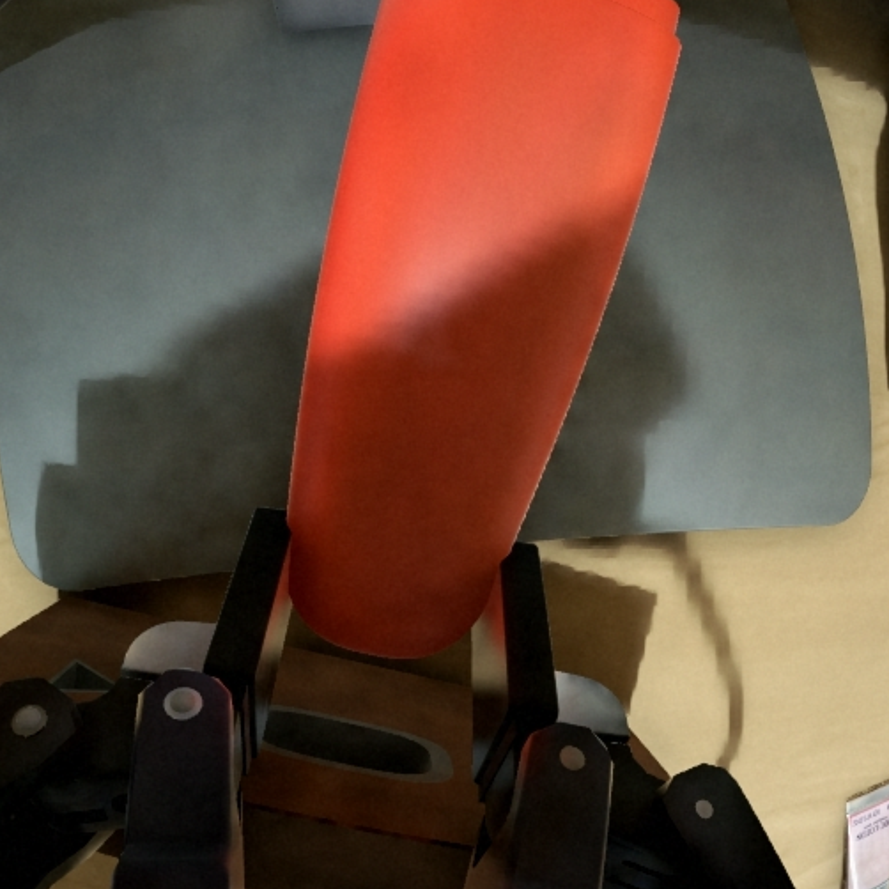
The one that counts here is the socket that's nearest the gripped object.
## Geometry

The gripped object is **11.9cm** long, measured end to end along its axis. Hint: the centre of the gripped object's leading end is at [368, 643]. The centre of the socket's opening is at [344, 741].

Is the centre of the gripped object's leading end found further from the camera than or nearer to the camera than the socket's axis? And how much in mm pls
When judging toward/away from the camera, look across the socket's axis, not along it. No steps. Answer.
0.2 mm nearer
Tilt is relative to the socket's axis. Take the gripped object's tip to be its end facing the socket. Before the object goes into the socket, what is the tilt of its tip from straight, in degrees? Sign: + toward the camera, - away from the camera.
-16°
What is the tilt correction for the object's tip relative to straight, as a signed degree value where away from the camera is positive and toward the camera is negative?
-16°
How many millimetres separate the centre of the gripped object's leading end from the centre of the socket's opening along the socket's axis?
20.8 mm
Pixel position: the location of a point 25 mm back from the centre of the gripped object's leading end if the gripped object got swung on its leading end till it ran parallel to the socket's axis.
[402, 511]
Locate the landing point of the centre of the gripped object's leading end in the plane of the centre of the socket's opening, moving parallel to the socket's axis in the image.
[343, 742]
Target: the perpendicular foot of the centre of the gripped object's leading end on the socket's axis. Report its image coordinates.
[369, 643]
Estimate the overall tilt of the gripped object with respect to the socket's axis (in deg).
16
